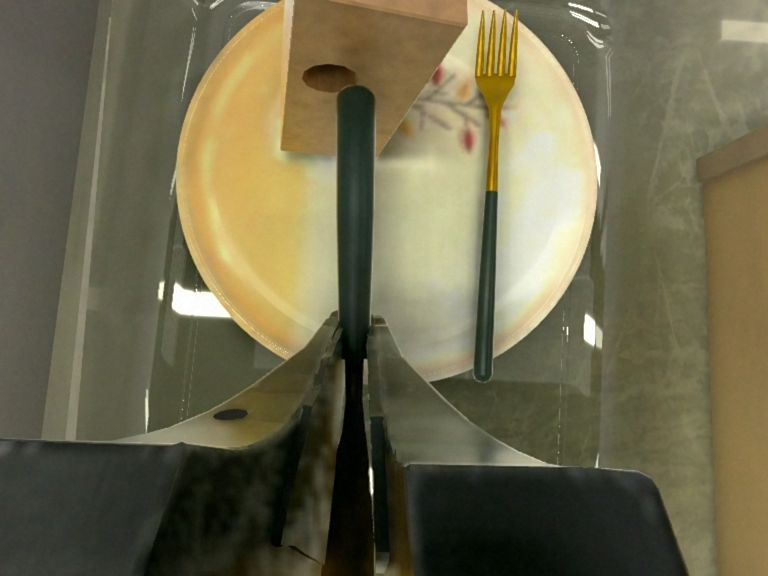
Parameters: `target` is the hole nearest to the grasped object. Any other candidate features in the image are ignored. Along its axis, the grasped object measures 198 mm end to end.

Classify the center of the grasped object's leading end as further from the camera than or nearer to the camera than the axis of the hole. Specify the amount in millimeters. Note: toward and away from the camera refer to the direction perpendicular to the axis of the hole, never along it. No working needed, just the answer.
nearer, 2 mm
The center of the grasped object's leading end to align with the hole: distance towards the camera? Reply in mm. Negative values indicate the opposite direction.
-2
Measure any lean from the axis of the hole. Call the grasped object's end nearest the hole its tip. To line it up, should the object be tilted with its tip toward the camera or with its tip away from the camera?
Tilt it 3.5° with its tip toward the camera.
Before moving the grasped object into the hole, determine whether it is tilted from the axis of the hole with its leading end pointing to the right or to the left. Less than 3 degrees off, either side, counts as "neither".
neither
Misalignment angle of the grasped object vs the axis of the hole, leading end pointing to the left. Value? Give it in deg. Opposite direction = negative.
-1.0
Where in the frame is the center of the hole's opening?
(330, 79)
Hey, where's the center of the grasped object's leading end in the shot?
(356, 89)
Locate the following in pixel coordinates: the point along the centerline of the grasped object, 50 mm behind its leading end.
(354, 233)
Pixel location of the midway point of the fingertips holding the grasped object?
(355, 305)
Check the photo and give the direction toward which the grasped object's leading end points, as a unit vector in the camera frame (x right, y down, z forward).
[0.00, -0.99, 0.14]
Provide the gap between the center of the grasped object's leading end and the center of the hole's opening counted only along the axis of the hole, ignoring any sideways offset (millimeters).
5 mm
